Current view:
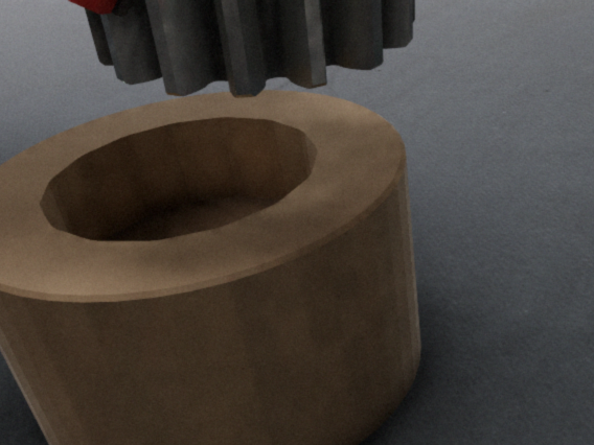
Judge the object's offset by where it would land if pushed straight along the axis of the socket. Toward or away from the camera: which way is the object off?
Toward the camera
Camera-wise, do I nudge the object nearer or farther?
farther
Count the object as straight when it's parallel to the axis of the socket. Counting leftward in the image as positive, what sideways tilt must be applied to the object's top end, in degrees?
3°
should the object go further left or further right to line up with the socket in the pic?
further left
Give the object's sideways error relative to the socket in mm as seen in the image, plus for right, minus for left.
+15.5 mm
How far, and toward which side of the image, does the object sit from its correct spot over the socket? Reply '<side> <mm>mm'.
right 15.5mm
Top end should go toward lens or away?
away
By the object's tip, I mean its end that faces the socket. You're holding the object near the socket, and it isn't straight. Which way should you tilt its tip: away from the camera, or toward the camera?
toward
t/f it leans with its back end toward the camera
true
